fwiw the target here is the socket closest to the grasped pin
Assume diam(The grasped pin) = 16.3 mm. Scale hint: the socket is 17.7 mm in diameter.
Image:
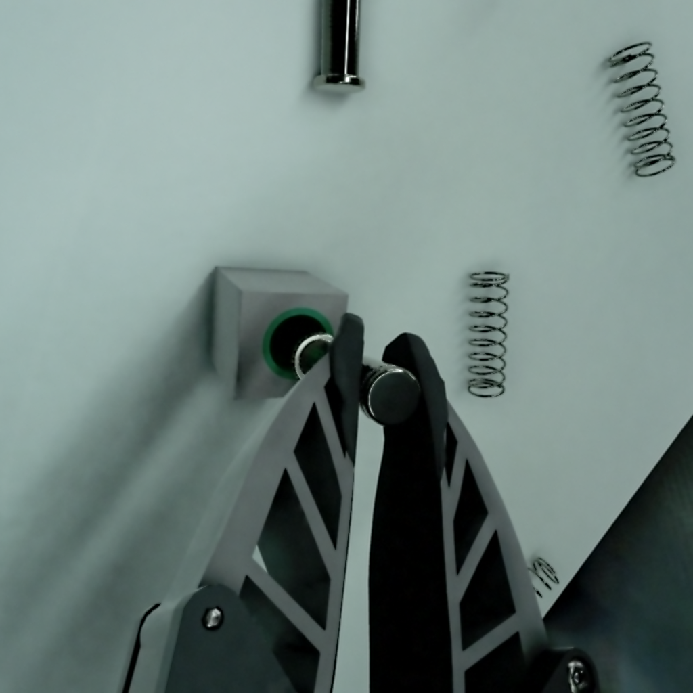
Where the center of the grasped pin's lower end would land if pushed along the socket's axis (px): [314, 356]
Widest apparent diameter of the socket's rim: 61 px
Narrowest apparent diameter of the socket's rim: 55 px
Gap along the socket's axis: 2.5 mm
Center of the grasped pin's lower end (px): [317, 359]
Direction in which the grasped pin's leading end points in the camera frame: [-0.30, -0.10, 0.95]
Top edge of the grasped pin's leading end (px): [315, 331]
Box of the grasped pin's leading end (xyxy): [290, 331, 344, 387]
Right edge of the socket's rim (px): [327, 340]
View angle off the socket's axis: 25.2°
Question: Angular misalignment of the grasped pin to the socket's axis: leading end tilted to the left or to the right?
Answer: Right
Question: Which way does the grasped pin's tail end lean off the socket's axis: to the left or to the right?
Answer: Left
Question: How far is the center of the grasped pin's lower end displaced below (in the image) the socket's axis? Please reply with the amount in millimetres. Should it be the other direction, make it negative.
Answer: 4.5
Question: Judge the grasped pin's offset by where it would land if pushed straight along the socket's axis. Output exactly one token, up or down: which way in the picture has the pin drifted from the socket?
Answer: down
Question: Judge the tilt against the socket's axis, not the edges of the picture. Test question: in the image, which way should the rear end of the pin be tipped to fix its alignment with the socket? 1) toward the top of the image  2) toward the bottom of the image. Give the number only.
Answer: 2
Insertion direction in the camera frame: [-0.39, -0.29, 0.87]
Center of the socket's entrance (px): [299, 344]
